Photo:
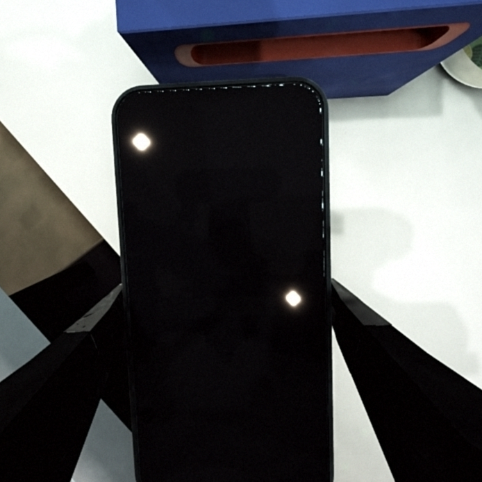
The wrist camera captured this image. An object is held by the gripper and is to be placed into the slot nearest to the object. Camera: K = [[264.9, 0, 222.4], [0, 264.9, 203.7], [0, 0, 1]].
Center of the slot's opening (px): [311, 47]
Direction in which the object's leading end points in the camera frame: [-0.04, -1.00, -0.06]
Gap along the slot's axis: 7.6 mm
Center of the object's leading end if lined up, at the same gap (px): [311, 70]
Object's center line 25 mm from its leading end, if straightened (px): [219, 150]
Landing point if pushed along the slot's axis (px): [216, 62]
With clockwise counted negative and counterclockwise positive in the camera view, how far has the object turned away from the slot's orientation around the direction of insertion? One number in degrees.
-1.8°
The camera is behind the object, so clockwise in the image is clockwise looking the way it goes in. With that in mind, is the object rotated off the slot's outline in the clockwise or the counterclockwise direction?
It's rotated off in the clockwise direction.
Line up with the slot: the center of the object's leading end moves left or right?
Right
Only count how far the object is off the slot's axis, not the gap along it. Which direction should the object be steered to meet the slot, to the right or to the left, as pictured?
It should be steered to the right.
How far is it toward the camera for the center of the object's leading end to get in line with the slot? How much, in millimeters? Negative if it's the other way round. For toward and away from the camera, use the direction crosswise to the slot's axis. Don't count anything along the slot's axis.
2.8
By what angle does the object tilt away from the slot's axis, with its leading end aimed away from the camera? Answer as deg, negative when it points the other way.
-0.3
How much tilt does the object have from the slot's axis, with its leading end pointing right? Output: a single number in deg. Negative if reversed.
-0.2
